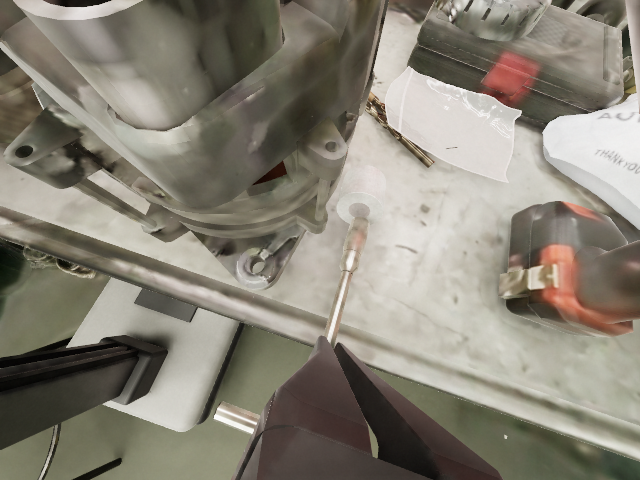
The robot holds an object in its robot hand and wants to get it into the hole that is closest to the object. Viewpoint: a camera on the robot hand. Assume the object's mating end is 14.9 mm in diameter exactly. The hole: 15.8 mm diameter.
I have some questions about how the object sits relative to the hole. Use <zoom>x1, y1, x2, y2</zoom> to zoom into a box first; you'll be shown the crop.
<zoom>310, 180, 420, 290</zoom>
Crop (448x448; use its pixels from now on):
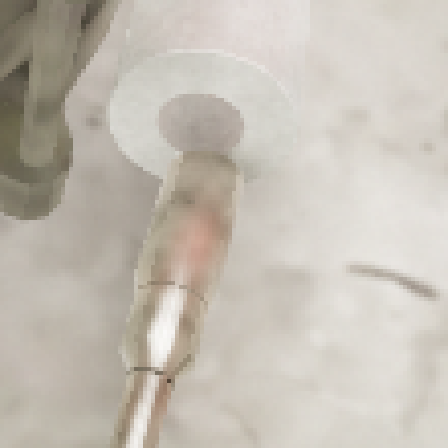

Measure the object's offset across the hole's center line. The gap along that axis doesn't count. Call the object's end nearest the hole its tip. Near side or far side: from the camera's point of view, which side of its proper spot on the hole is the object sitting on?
Far side

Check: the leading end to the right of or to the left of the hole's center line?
right

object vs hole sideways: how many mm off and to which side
2.7 mm, right

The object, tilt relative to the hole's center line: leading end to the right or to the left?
right

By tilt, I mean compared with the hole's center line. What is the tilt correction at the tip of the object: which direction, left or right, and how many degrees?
Left, 4°

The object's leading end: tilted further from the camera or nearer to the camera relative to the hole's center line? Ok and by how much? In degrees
nearer, 1°

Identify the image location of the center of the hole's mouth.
[200, 125]

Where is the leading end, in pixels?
[206, 174]

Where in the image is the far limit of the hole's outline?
[194, 155]

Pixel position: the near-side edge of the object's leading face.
[211, 147]

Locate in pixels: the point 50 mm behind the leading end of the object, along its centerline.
[143, 405]

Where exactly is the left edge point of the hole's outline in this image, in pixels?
[156, 118]

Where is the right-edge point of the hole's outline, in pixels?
[244, 132]

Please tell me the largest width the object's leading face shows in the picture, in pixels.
79 px

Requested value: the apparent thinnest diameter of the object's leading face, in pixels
52 px

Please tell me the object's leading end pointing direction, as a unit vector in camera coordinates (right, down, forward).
[0.30, -0.77, 0.56]

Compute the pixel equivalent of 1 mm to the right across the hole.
5.6

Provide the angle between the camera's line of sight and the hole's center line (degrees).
44°

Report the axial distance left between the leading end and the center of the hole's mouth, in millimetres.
1.7 mm

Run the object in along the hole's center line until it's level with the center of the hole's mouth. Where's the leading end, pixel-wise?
[207, 168]
